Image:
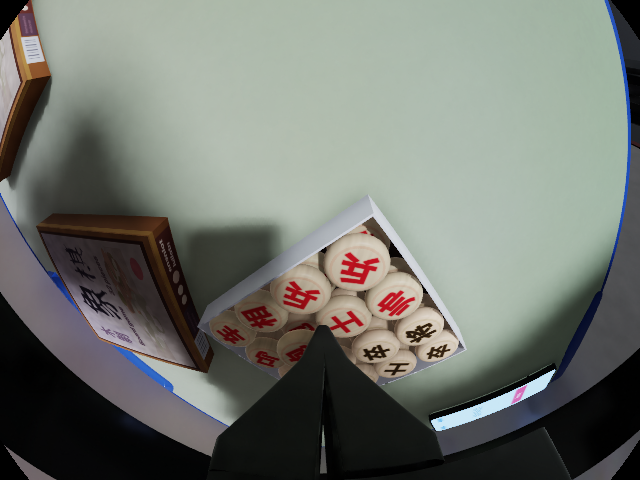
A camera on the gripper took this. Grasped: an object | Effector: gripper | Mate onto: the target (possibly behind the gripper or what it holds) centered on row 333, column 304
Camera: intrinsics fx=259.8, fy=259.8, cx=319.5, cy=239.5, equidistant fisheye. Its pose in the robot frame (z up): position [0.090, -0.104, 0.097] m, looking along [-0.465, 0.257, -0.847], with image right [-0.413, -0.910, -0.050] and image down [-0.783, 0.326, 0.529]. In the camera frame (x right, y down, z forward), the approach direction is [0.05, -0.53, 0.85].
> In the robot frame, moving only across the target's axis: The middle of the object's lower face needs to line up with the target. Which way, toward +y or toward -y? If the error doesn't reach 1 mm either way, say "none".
+y

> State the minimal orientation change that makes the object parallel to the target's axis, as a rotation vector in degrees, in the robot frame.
[-4, -4, 0]

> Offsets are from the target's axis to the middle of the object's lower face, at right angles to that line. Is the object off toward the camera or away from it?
toward

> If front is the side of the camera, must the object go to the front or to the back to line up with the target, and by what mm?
To the back, 3.9 mm.

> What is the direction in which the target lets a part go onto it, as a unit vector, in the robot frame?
[0.00, 0.00, -1.00]

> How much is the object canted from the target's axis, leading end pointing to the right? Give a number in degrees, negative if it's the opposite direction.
-1

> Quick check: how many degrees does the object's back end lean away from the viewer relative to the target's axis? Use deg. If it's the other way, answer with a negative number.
-5

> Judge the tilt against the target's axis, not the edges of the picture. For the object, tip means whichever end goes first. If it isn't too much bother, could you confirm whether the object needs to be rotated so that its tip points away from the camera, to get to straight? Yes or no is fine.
No

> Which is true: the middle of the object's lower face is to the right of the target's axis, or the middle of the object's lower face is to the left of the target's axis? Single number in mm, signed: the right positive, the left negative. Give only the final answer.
+0.4
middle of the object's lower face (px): [304, 344]
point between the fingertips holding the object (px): [322, 335]
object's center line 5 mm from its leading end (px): [303, 351]
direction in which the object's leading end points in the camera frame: [0.01, -0.45, 0.89]
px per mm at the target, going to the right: 1.8
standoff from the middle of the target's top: 10.2 mm
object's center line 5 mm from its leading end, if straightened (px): [303, 352]
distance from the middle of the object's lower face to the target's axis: 4.0 mm
